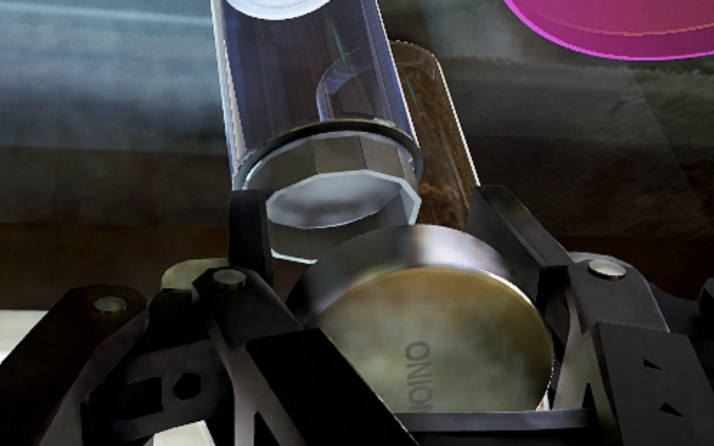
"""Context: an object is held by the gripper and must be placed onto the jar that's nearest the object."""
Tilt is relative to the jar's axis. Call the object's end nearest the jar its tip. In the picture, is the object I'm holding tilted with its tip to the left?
Yes
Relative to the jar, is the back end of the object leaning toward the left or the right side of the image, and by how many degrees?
Toward the right side, 4 degrees
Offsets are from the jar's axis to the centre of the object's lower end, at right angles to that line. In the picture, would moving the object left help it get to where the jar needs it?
Yes
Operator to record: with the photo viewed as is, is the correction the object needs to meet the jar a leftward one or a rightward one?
Leftward
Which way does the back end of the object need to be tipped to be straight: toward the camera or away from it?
The back end needs to be tipped away from the camera.
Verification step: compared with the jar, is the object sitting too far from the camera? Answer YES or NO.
NO
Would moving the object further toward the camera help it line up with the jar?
No
